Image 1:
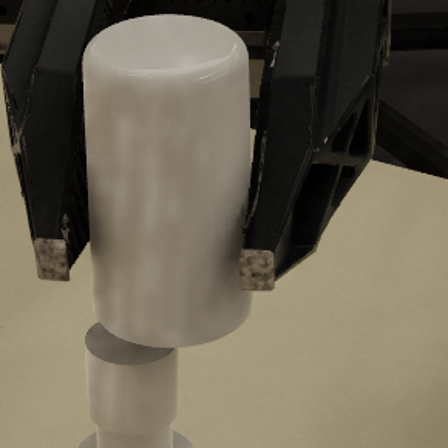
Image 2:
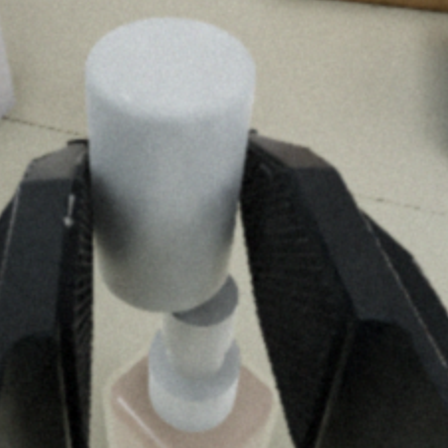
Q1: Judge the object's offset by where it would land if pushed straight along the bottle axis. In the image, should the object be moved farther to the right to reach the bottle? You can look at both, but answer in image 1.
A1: No
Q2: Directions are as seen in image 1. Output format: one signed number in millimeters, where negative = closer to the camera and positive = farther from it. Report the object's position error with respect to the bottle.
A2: -3.5
